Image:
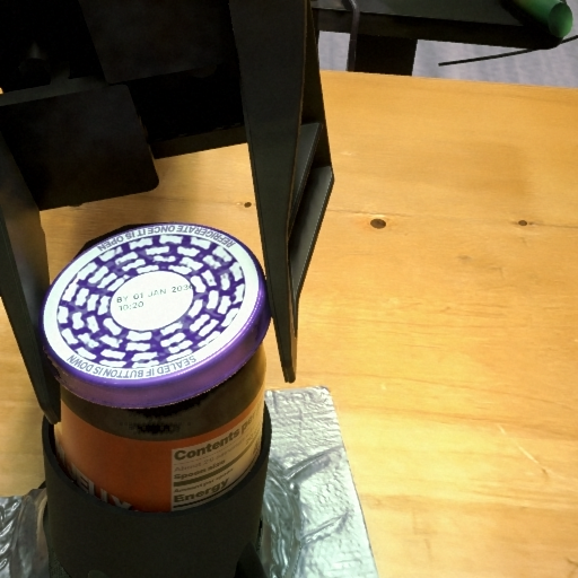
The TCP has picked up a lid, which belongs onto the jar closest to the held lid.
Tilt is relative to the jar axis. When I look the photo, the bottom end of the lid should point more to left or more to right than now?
left
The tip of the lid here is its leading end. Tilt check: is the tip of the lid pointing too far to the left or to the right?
right
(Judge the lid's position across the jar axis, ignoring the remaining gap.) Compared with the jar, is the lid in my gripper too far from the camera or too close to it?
It's too close to the camera.
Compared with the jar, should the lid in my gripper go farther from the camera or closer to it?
It should go farther from the camera.
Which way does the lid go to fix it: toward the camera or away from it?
Away from the camera, 30.4 mm.
